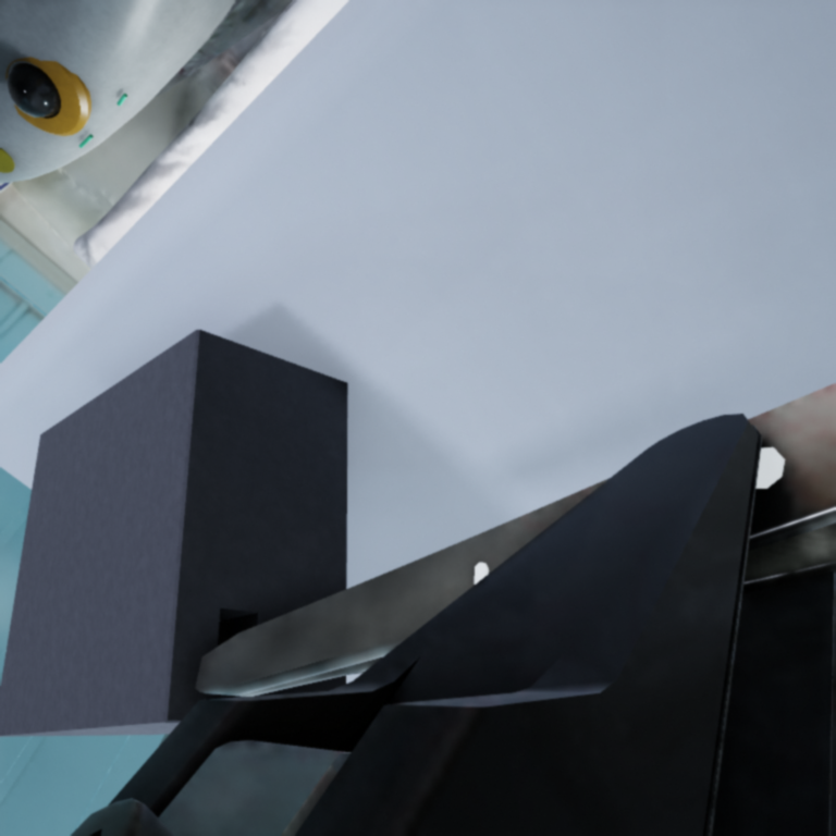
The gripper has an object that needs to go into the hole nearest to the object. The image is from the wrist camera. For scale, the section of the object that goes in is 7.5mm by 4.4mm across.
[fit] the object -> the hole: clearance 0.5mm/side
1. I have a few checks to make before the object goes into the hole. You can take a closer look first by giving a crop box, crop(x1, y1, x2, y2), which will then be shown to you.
crop(50, 516, 370, 836)
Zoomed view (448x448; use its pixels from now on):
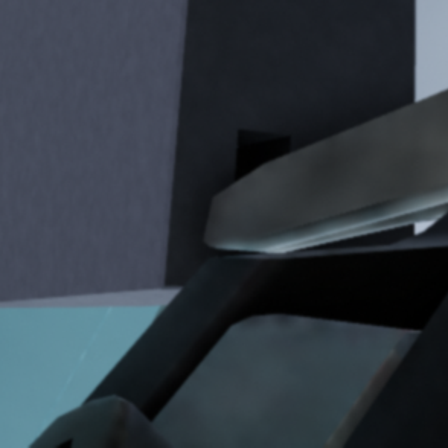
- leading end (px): (220, 225)
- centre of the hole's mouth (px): (262, 182)
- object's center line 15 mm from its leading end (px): (343, 186)
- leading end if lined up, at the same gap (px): (273, 180)
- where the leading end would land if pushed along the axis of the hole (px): (209, 226)
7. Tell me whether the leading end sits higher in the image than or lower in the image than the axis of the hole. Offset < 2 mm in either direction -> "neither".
lower
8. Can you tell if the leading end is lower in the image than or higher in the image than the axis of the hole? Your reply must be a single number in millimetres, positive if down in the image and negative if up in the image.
2.8
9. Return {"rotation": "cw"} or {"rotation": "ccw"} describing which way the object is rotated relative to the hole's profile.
{"rotation": "cw"}
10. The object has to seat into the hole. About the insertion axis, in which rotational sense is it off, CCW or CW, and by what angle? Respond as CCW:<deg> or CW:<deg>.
CW:13.8
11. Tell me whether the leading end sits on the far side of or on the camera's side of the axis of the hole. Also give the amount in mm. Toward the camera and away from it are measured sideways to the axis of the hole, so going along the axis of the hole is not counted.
5.4 mm to the camera's side
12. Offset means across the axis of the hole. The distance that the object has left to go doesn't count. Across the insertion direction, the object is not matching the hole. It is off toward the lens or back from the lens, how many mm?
Toward the lens, 5.4 mm.
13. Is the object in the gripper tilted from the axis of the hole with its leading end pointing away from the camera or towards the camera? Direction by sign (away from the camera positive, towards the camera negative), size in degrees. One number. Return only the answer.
-4.7
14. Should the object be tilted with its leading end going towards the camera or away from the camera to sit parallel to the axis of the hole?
away
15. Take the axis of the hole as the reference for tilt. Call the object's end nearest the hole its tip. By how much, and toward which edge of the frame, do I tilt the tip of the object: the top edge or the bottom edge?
5.2° toward the top edge
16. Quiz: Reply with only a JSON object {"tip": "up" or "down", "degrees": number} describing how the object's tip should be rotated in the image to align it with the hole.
{"tip": "up", "degrees": 5.2}
